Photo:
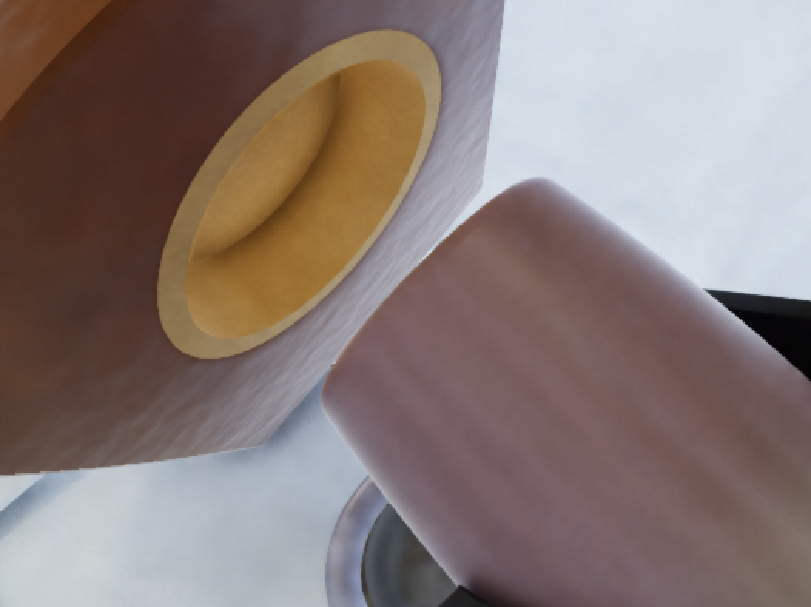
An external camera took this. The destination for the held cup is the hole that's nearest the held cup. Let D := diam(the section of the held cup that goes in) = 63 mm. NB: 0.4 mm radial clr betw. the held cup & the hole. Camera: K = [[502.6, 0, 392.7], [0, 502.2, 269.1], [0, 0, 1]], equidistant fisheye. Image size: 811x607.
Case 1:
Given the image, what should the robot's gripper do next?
Tilt the held cup's tail end 6° toward the top of the picture, pivoting on its leading end. Shift the held cup 1.1 mm toward the bottom of the picture and 0.7 mm toward the viewer. Then slide it straight in.
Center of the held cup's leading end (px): (435, 293)
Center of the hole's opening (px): (321, 211)
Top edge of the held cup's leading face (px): (542, 182)
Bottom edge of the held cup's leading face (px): (327, 402)
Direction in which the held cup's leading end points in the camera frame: [-0.69, -0.68, 0.26]
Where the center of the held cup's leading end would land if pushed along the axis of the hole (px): (325, 207)
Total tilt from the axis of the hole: 6°
